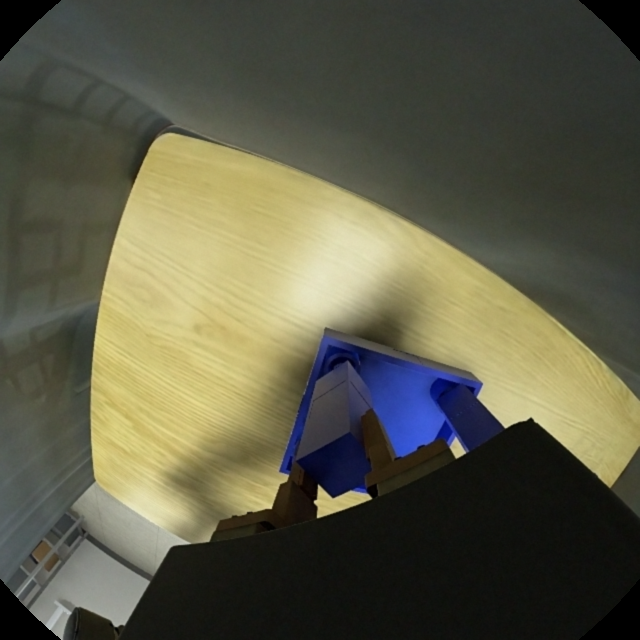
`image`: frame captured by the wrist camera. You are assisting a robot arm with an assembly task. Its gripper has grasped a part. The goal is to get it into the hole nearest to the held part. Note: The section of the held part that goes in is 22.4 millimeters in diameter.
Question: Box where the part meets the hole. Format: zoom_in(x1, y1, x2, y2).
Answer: zoom_in(300, 320, 400, 420)
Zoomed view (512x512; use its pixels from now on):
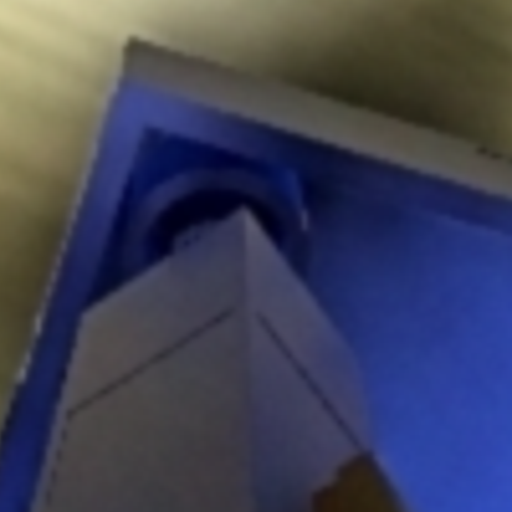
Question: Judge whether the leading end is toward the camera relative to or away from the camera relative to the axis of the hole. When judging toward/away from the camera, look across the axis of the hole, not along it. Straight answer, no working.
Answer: Away
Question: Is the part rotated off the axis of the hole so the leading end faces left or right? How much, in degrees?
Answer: Right, 1 degree
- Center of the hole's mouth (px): [216, 256]
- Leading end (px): [220, 277]
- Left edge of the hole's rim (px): [142, 257]
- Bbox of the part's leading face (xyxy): [158, 220, 281, 332]
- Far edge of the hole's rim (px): [217, 322]
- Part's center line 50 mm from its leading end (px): [217, 408]
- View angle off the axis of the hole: 22 degrees
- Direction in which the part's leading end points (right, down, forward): [0.08, -0.17, 0.98]
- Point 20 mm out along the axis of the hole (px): [216, 304]
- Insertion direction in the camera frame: [0.07, -0.21, 0.98]
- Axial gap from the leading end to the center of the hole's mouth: 4.7 mm
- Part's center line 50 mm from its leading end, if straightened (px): [222, 421]
